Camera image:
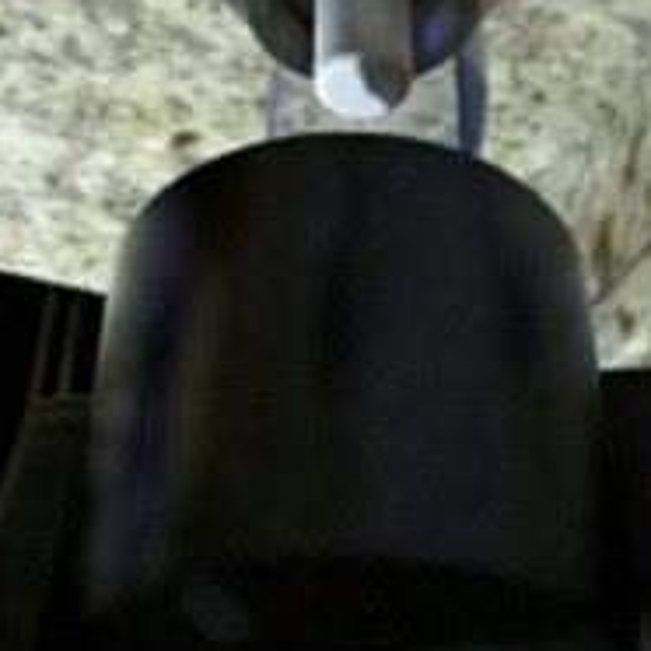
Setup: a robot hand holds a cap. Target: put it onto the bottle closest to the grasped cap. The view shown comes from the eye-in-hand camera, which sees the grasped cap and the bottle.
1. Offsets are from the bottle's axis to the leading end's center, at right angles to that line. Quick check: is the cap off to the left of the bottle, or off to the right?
It's off to the left.
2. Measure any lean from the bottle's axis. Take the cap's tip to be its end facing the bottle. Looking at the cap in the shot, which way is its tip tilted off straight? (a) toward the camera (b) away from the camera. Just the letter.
b
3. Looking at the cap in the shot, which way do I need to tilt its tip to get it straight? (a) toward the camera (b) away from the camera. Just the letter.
a
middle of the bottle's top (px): (362, 90)
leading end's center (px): (345, 302)
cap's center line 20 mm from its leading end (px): (345, 456)
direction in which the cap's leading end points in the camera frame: [0.05, -0.71, 0.70]
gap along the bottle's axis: 31.2 mm
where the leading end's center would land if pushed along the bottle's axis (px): (346, 89)
